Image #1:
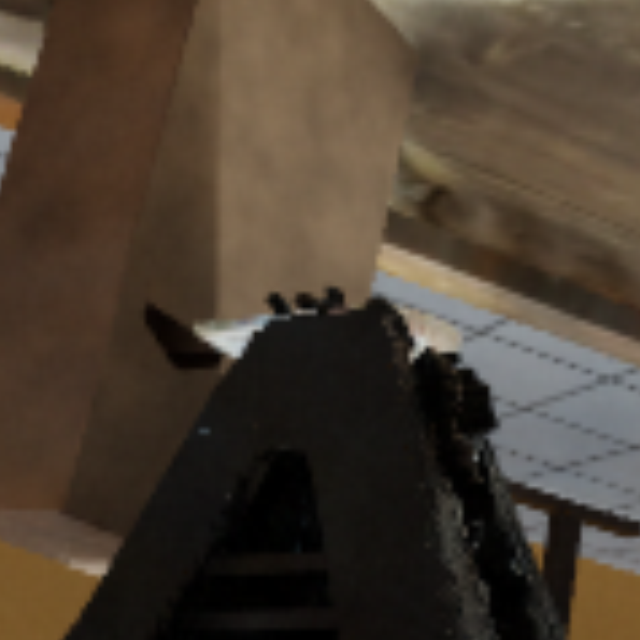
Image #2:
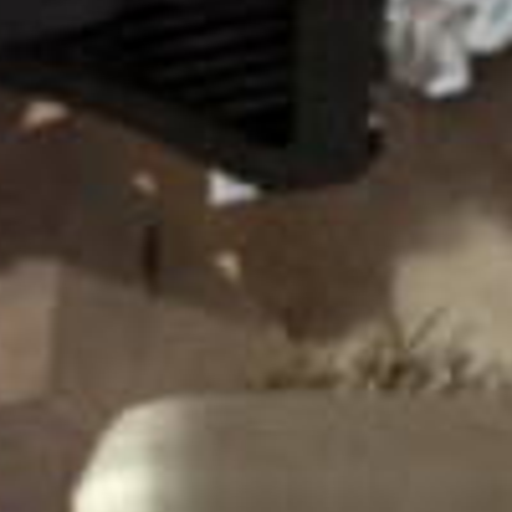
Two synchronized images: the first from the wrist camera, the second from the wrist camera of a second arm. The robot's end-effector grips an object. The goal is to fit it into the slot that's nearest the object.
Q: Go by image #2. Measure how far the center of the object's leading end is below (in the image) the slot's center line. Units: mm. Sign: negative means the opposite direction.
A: -8.2

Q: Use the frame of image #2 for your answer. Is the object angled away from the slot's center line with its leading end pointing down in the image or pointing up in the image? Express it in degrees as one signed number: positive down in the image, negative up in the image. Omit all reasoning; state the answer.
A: 0

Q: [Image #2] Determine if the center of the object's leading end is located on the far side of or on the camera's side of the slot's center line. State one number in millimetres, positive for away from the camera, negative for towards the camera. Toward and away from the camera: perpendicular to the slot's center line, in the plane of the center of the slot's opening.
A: 2.5

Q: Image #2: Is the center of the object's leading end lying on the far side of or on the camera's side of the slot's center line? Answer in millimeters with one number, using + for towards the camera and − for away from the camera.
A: -2.5
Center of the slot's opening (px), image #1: [182, 347]
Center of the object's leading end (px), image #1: [217, 343]
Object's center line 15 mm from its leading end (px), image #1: [336, 338]
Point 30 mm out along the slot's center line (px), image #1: [403, 337]
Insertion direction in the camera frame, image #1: [-0.83, 0.02, 0.56]
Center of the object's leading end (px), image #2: [212, 182]
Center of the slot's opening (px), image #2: [150, 256]
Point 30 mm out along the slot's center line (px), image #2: [326, 205]
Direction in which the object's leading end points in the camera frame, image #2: [-0.90, 0.23, 0.36]
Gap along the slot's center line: 12.5 mm
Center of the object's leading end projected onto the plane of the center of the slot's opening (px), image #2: [141, 203]
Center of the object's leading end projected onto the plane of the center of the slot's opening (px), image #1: [130, 348]

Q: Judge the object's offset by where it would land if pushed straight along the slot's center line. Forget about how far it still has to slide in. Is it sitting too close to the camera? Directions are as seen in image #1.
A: Yes
